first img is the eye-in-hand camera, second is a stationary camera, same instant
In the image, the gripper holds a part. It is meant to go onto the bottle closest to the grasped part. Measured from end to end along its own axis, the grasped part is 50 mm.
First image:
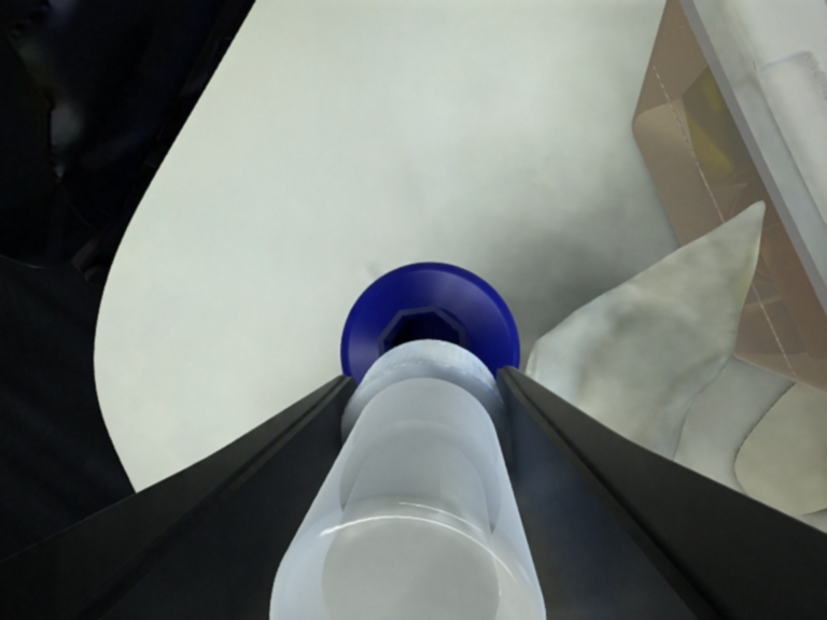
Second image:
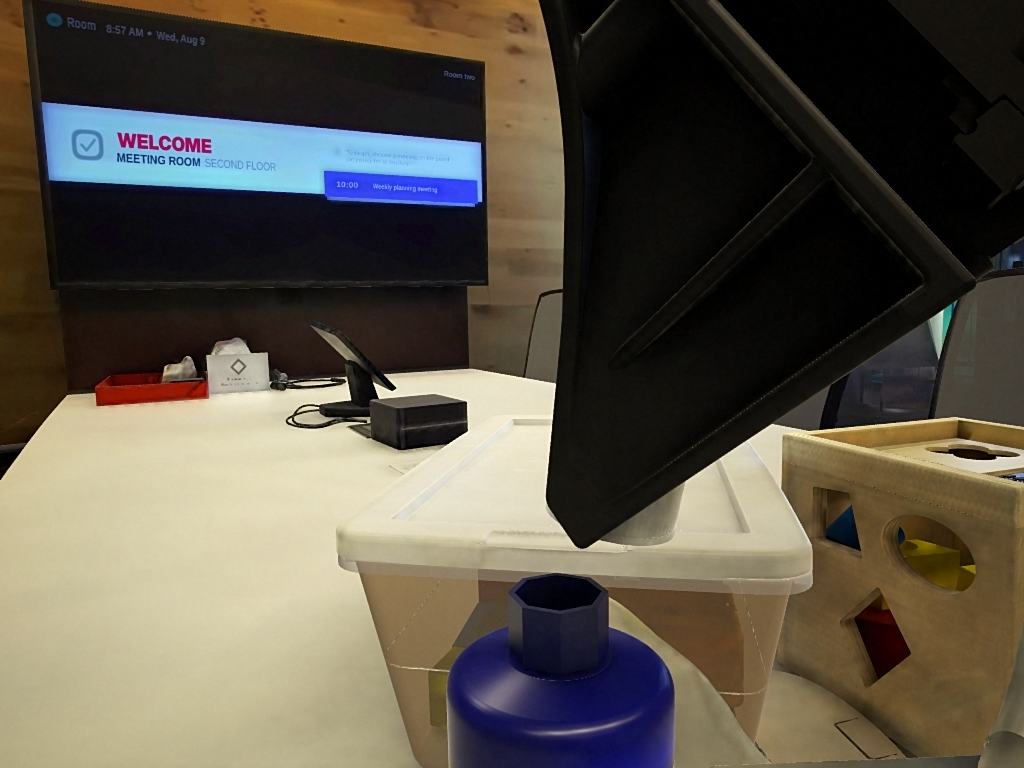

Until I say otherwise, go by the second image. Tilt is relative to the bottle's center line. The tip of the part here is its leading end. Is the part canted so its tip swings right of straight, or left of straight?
Left
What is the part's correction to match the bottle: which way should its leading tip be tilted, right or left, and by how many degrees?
Right, 10.7 degrees
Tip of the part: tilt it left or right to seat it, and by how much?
Right by 10.7°
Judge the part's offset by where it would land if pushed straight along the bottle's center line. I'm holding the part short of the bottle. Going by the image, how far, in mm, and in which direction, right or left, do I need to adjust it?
11.3 mm, left
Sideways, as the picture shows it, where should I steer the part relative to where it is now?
Further left
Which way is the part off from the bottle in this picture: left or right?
right
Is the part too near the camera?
Yes
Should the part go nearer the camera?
No
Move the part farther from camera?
Yes
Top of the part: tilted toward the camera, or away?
Toward
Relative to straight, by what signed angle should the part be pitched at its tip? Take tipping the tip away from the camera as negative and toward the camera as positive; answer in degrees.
+3.3°
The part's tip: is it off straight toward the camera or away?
Away, by 3.3°.
